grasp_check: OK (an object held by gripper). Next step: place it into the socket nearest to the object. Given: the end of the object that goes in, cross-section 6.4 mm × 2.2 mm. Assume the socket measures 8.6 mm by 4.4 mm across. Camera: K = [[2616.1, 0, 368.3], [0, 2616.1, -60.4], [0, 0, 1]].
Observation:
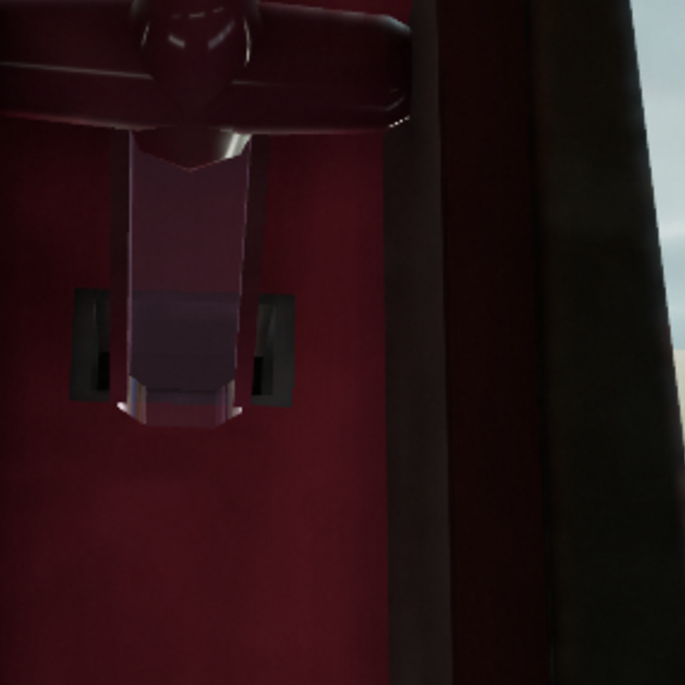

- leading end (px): (180, 407)
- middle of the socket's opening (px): (183, 347)
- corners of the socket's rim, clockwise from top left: (94, 298), (274, 304), (272, 395), (90, 390)
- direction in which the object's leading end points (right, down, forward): [-0.07, 0.66, 0.75]
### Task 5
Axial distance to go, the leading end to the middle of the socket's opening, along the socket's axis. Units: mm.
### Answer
Unclear from nearly end-on: probably 0 to 4 mm. A look from the side would help.
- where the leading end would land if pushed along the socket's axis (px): (180, 414)
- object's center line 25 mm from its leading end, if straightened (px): (190, 293)
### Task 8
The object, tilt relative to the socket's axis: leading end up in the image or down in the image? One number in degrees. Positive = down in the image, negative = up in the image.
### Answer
21
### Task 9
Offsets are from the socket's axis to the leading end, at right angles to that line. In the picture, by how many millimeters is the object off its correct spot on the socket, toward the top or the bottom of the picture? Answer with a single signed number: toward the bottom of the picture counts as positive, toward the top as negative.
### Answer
+3 mm
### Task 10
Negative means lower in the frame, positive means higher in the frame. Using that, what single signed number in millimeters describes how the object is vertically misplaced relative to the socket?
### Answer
-3 mm
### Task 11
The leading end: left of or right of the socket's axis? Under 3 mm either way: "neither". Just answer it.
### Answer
neither
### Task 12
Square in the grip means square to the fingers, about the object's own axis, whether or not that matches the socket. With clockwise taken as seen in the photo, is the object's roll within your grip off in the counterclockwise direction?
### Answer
No
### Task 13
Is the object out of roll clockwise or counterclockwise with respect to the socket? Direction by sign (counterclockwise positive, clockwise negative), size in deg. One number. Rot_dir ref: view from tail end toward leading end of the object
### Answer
-1
